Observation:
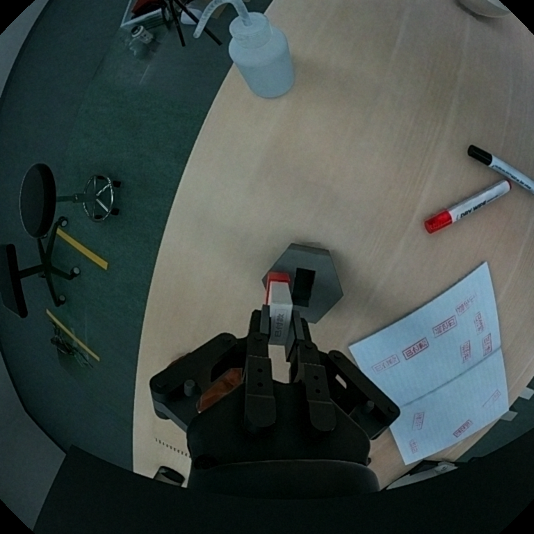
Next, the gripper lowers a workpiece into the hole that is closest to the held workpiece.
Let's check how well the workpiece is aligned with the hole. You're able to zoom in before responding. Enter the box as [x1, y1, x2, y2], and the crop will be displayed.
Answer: [230, 240, 340, 350]
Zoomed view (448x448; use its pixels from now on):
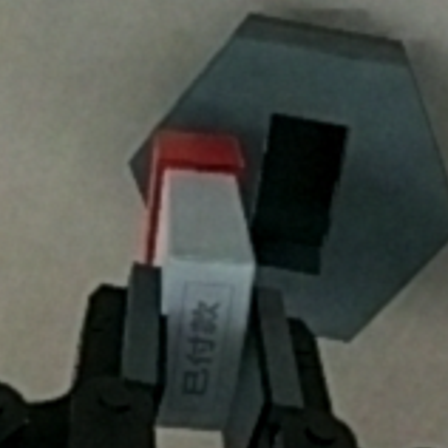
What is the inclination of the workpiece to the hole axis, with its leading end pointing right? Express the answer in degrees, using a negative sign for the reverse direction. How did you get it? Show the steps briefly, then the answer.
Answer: Leading end at (187, 210)
50 mm back along its center line: (196, 307)
If it were straight, that would be at (146, 298)
The difference has a component of 50.0 px right
At about 5.36 px/mm, that's 50.0 / 5.36 = 9.3 mm
Its back end leans asin(9.3 / 50) = 11° that way, so its leading end points left
So: -11
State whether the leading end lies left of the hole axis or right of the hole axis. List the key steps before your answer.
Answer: Leading end at (187, 210), hole at (295, 196)
Gap along the axis ≈ 12.9 mm
Pushed straight in, it lands at (195, 193)
Its miss has a component of 97.2 px left
Scale that way ≈ 4.1 px/mm
Offset = 97.2 / 4.1 = 23.7 mm
So: left
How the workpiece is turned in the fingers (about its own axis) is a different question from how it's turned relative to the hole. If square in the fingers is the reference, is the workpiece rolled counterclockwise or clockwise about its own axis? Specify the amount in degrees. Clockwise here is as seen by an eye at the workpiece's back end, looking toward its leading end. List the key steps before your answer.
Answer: Across its leading end, its midline runs from (148, 206) to (226, 214)
Square in the fingers, that would run from (148, 202) to (225, 218)
So it's rolled about 6° counterclockwise
So: counterclockwise, 6°
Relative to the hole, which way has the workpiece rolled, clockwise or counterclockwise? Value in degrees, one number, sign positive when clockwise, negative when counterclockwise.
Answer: -2
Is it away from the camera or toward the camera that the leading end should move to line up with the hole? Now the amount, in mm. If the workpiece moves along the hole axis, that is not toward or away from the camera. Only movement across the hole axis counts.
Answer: toward, 6.8 mm
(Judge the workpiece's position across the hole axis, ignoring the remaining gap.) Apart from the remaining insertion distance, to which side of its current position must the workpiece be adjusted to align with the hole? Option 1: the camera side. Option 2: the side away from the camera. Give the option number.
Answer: 1
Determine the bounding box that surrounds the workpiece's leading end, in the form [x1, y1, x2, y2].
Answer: [139, 129, 236, 287]
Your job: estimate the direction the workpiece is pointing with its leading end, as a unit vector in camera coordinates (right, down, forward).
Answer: [0.00, -0.27, 0.96]
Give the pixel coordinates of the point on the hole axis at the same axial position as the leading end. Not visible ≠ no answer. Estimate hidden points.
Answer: (293, 213)
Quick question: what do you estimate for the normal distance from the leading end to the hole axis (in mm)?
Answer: 24.7 mm
